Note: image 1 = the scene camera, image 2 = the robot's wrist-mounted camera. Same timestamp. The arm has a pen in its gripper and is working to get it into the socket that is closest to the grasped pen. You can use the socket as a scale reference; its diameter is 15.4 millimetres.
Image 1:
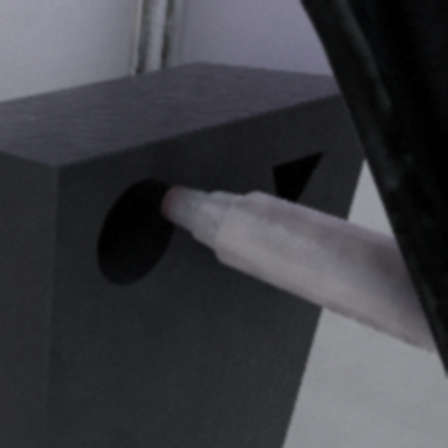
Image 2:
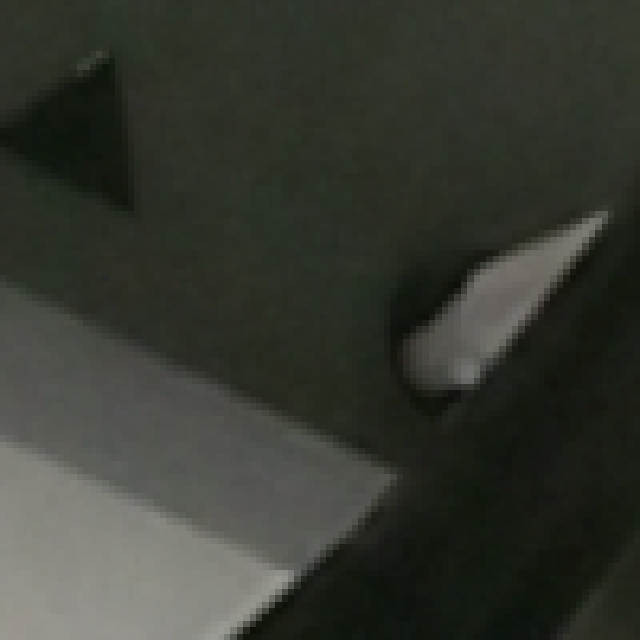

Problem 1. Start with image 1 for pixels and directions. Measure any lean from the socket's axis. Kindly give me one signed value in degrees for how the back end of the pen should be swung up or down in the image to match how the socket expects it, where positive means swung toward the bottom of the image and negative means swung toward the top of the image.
-3.6°

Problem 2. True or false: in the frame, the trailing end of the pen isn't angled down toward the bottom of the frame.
False

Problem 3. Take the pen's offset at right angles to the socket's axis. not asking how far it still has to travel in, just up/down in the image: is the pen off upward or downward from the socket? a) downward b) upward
b

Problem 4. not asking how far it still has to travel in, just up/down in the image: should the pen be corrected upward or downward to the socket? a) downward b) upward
a

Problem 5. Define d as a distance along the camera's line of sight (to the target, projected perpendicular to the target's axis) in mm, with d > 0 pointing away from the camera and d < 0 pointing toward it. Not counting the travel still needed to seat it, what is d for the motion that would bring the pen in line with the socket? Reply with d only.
-2.0
